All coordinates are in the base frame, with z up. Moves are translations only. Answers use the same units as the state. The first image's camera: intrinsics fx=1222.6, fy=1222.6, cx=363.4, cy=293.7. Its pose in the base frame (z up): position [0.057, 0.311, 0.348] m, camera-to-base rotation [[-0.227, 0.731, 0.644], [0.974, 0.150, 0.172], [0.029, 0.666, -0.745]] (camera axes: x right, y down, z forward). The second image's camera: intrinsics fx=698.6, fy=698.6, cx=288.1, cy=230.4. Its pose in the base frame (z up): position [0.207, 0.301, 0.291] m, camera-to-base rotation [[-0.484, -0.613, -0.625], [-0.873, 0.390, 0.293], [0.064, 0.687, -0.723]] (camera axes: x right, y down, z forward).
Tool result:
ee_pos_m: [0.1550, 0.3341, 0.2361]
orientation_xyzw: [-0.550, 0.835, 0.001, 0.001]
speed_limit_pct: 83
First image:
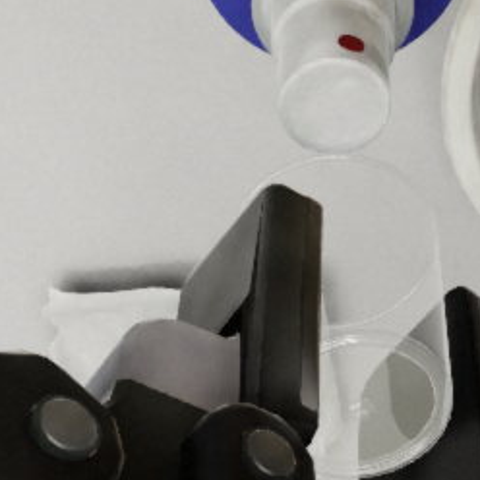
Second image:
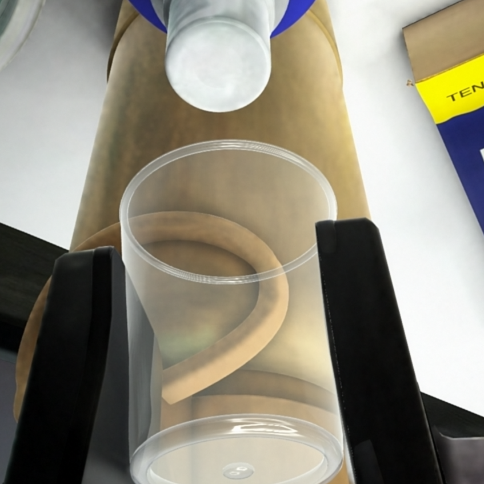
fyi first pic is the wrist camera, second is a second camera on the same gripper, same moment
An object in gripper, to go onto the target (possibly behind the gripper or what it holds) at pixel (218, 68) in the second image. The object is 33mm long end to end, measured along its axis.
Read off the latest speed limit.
83%
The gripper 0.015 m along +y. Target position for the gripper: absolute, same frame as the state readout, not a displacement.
[0.1550, 0.3491, 0.2361]
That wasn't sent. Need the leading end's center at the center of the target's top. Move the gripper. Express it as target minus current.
[0.0019, 0.0009, -0.0349]
